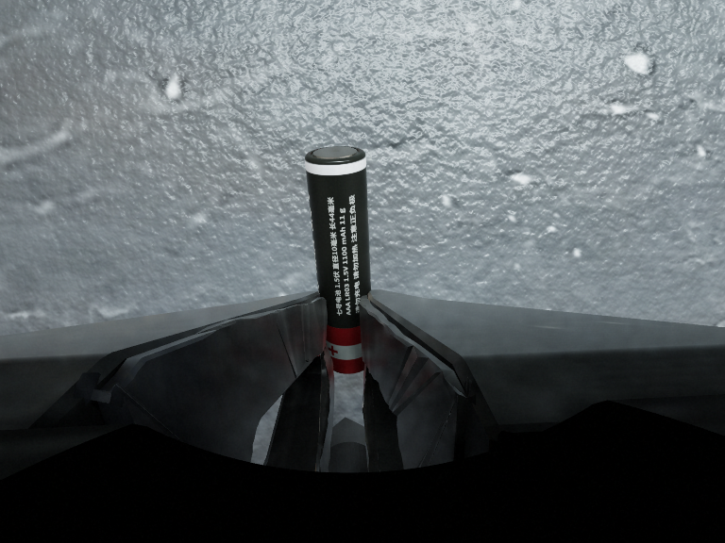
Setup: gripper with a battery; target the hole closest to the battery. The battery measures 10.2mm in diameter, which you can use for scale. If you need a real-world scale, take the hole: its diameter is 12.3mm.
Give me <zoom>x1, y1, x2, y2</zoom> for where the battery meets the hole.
<zoom>190, 163, 570, 543</zoom>
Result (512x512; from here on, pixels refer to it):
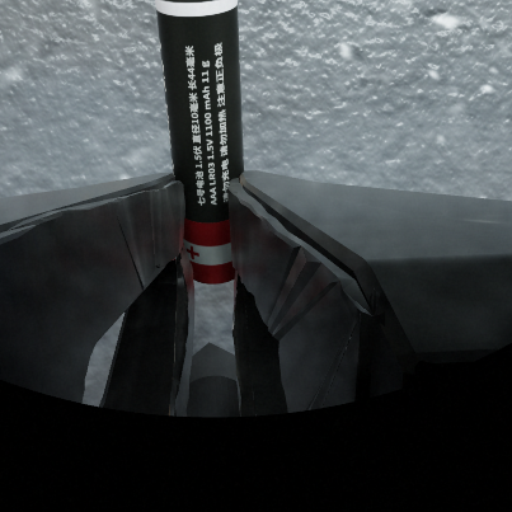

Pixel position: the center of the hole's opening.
[212, 400]

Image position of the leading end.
[215, 270]

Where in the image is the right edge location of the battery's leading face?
[247, 267]

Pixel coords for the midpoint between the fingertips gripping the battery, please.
[212, 221]

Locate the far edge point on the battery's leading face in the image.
[214, 250]

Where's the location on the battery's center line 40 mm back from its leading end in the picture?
[197, 21]

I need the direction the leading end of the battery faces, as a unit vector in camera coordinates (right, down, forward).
[0.04, 0.88, 0.47]

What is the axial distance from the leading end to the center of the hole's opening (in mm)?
27.7 mm

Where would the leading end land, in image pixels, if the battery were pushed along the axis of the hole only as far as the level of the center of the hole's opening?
[223, 407]

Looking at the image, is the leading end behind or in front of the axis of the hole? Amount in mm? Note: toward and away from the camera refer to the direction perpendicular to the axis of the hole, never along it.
in front, 2.0 mm

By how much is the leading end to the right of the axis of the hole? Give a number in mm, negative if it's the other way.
1.9

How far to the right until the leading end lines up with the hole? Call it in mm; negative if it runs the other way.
-1.9

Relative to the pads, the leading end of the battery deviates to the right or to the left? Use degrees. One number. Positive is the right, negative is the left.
0

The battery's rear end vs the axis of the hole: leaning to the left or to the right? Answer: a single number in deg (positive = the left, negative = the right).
1

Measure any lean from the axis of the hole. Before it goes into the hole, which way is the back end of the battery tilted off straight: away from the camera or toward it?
The back end is tilted 7° toward the camera.
